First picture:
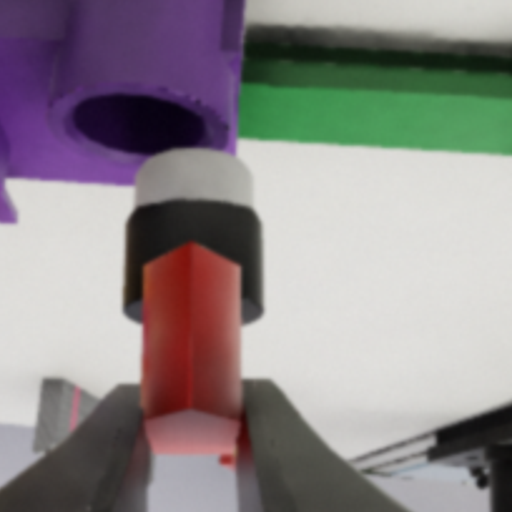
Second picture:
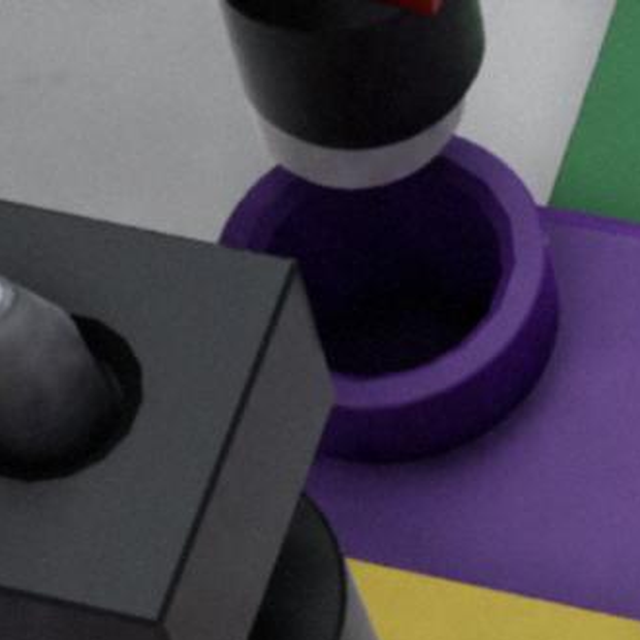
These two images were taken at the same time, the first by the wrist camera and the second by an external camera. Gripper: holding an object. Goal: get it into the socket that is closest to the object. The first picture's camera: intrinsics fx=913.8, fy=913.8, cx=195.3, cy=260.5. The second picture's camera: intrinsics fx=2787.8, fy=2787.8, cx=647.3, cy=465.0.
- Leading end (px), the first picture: (194, 170)
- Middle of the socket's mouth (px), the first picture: (138, 132)
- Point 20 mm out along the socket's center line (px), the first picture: (126, 233)
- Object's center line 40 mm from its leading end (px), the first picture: (192, 395)
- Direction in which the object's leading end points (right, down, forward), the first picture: [0.01, -0.95, 0.33]
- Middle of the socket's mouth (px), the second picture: (377, 262)
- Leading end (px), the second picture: (362, 115)
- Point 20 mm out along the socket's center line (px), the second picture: (339, 145)
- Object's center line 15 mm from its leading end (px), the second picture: (338, 13)
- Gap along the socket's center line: 8.7 mm
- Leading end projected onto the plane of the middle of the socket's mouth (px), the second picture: (378, 166)
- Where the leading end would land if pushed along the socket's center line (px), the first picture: (198, 126)
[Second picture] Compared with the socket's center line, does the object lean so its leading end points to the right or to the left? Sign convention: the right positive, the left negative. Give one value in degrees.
-3
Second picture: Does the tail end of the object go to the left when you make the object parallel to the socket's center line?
Yes
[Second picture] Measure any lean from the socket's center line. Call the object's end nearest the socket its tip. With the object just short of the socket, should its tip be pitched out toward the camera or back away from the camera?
Back away from the camera
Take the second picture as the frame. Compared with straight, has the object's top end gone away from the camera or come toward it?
Away
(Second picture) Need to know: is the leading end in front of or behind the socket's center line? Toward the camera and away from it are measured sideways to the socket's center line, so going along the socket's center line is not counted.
Behind
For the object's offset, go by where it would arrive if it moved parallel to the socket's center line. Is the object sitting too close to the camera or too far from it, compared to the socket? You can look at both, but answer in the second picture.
Too far
